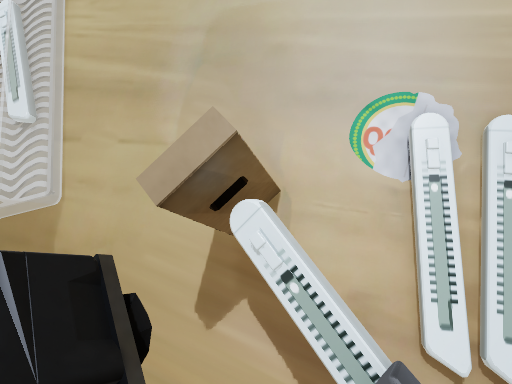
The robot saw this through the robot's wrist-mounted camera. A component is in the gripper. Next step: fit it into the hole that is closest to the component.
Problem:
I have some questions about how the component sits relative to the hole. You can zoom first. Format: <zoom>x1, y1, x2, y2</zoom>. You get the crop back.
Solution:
<zoom>150, 140, 390, 380</zoom>
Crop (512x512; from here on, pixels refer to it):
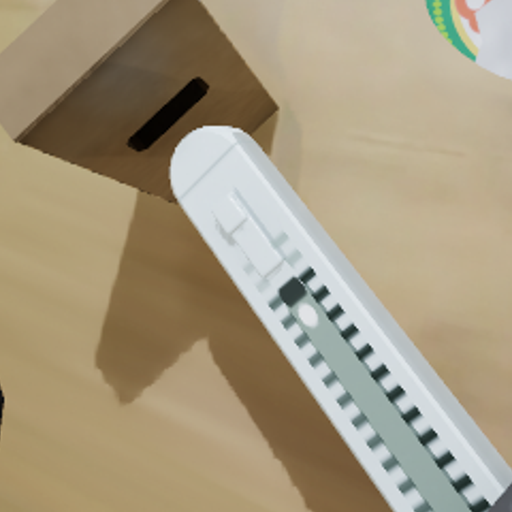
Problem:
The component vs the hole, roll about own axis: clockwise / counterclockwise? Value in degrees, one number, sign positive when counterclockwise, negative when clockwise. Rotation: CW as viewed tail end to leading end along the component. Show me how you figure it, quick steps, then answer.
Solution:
Across its leading end, its midline runs from (177, 152) to (206, 122)
Matched to the hole, that would run from (174, 152) to (209, 123)
So it's rolled about 18° counterclockwise
Answer: 18
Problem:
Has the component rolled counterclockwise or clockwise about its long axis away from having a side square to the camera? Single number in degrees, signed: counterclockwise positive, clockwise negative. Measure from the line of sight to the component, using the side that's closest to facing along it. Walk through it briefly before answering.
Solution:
Across its leading end, its midline runs from (177, 152) to (206, 122)
Square to the camera, that would run from (173, 151) to (210, 124)
So it's rolled about 24° counterclockwise
Answer: 24
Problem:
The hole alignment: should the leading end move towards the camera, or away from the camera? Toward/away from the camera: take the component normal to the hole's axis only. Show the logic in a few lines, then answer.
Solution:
Leading end at (191, 137), hole at (168, 115)
Gap along the axis ≈ 10.8 mm
Pushed straight in, it lands at (165, 108)
Its miss has a component of 7.8 px towards the camera
Scale that way ≈ 1.59 px/mm
Offset = 7.8 / 1.59 = 4.9 mm
Answer: away
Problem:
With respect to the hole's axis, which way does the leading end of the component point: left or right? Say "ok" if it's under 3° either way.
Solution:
right
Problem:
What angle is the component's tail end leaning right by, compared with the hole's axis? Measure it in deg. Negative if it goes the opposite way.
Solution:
-5
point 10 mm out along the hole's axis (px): (192, 142)
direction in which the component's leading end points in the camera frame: [-0.57, -0.73, 0.37]
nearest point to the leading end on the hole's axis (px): (194, 144)
